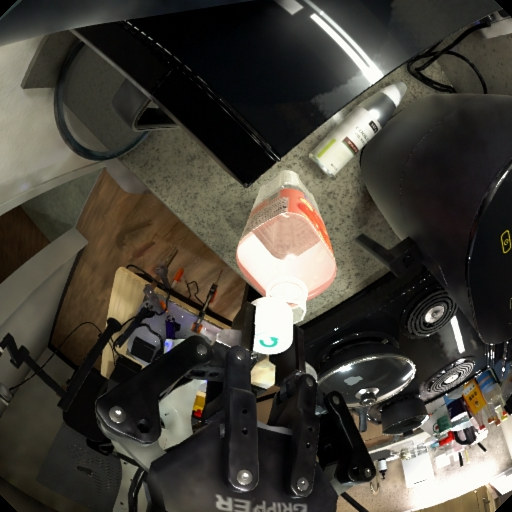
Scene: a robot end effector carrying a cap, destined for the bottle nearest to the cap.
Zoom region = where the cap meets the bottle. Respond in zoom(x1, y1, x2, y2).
zoom(210, 250, 340, 380)
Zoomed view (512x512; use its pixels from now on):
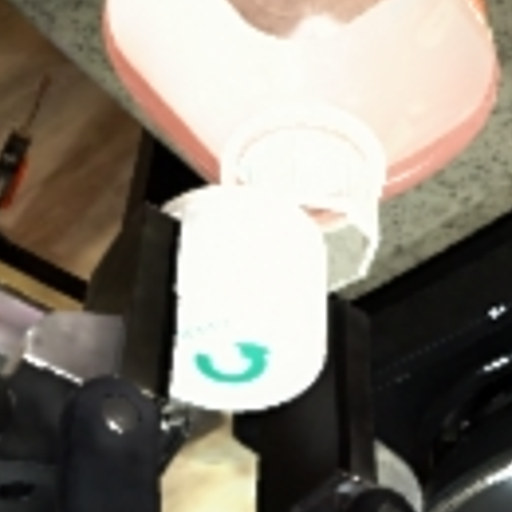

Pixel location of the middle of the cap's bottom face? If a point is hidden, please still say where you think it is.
(235, 253)

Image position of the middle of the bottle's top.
(308, 248)

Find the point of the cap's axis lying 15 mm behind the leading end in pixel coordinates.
(229, 317)

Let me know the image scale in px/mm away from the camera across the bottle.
4.1

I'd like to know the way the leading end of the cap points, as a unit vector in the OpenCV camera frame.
[0.10, -0.49, 0.87]

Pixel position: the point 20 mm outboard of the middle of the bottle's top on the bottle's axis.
(308, 333)

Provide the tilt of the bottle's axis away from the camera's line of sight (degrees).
43.5

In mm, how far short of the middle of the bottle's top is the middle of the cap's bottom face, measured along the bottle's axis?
5.7 mm

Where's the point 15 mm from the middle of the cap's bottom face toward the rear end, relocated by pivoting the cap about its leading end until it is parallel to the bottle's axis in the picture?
(229, 318)

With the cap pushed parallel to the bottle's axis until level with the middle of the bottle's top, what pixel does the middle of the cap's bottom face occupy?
(237, 231)

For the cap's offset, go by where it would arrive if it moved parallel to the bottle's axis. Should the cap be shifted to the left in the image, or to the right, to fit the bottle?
It should be shifted to the right.

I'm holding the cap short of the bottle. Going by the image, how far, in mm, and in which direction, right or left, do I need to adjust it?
12.7 mm, right

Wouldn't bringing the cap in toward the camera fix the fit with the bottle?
No

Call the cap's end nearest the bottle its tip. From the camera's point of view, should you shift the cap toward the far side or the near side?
The far side
